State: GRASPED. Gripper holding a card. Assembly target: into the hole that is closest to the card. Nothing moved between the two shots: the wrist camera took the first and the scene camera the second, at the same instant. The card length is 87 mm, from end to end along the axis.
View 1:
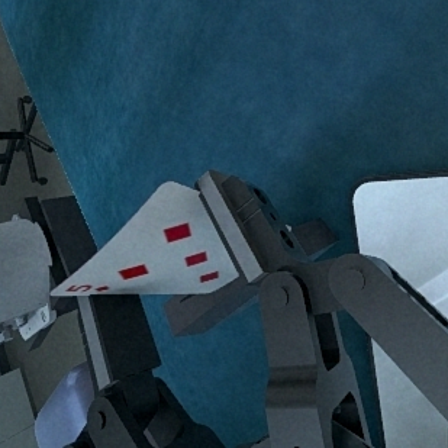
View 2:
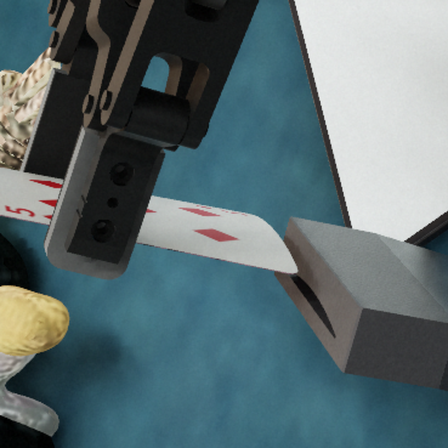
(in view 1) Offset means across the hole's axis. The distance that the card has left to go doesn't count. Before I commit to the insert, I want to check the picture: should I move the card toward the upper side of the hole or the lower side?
Move it toward the lower side in the picture.
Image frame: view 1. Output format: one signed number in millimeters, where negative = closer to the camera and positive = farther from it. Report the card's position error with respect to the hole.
-23.0
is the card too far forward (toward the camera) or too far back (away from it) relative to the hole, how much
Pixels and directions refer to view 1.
too far forward, 23.0 mm
